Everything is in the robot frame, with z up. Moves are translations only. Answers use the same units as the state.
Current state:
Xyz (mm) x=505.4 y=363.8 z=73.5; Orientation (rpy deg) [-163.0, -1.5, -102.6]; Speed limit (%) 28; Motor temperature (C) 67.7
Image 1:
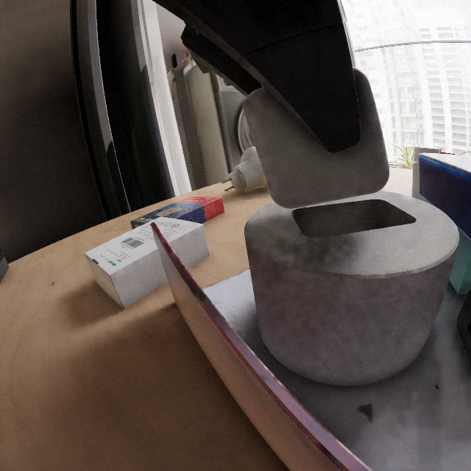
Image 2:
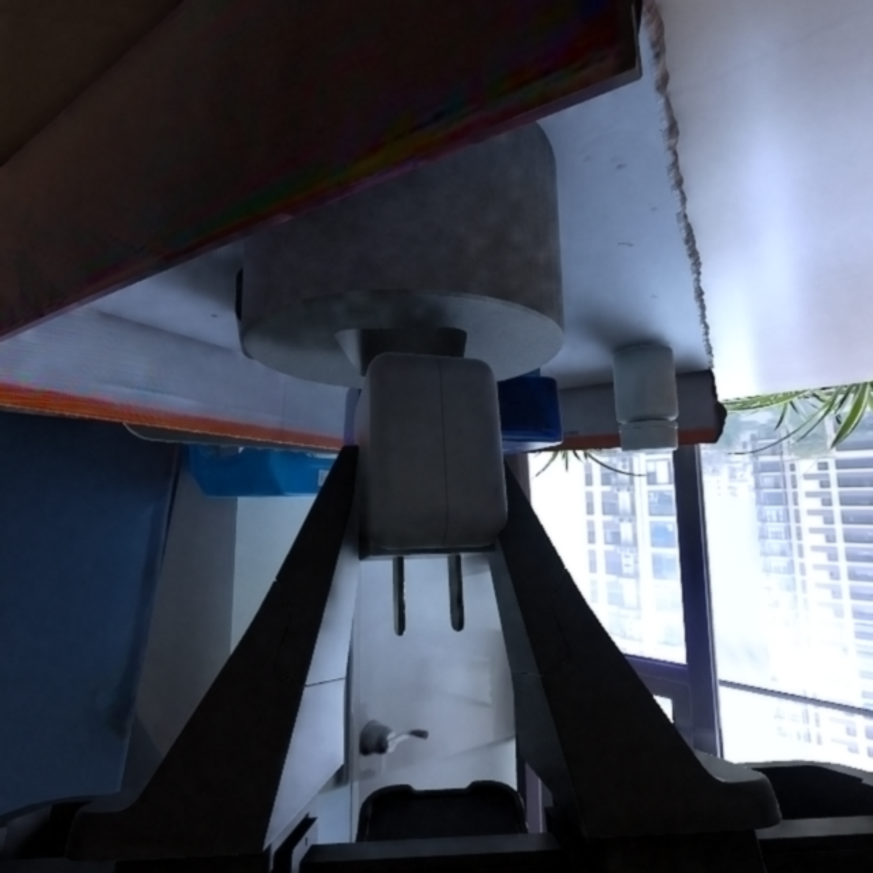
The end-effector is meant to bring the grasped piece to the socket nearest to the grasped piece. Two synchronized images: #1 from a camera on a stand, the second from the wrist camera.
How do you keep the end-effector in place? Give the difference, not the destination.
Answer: x=0.0 y=0.0 z=0.0
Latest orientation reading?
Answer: [-163.0, -1.5, -102.6]
